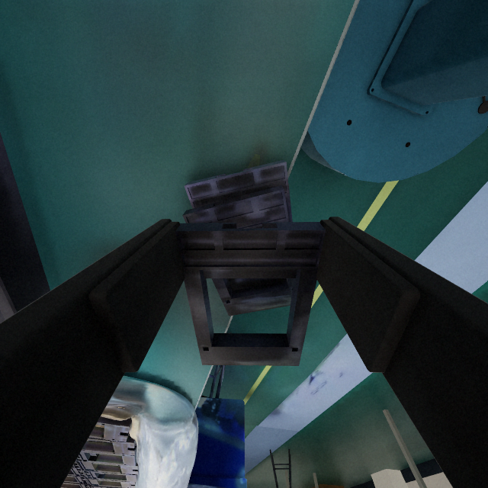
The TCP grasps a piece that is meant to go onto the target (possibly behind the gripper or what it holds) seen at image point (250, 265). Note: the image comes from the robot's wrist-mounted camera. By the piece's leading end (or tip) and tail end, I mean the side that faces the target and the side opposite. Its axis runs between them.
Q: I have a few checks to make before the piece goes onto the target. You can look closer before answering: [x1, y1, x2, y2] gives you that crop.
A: [110, 190, 360, 440]
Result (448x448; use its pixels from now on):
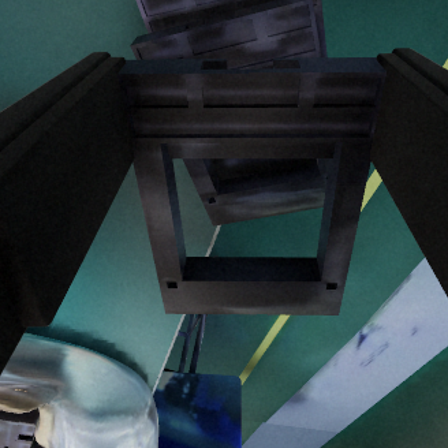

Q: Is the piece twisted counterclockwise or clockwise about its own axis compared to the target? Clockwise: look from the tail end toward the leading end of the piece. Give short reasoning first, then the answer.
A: Across its leading end, its midline runs from (152, 198) to (350, 198)
Matched to the target, that would run from (158, 214) to (350, 180)
So it's rolled about 14° clockwise
Answer: Clockwise

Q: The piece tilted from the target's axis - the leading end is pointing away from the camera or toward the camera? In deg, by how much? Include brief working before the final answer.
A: If it were straight, the piece would be seen about 47° from end-on
It's seen about 45° from end-on
Its tail end leans 47 - 45 = 2° toward the camera, so its leading end points away from the camera
Answer: Away, 2°

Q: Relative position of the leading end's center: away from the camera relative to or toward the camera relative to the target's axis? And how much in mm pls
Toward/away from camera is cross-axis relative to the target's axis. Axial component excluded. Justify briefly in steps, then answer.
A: Leading end at (250, 198), target at (252, 135)
Gap along the axis ≈ 27.0 mm
Pushed straight on, it lands at (249, 136)
Its miss has a component of 0.7 px away from the camera
Scale that way ≈ 2.41 px/mm
Offset = 0.7 / 2.41 = 0.3 mm
Answer: Away, 0.3 mm
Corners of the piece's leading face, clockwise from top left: (126, 59), (376, 56), (333, 290), (170, 289)
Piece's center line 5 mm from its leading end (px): (251, 213)
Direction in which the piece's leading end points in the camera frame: [0.02, -0.48, 0.88]
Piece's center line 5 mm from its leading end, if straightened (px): (251, 213)
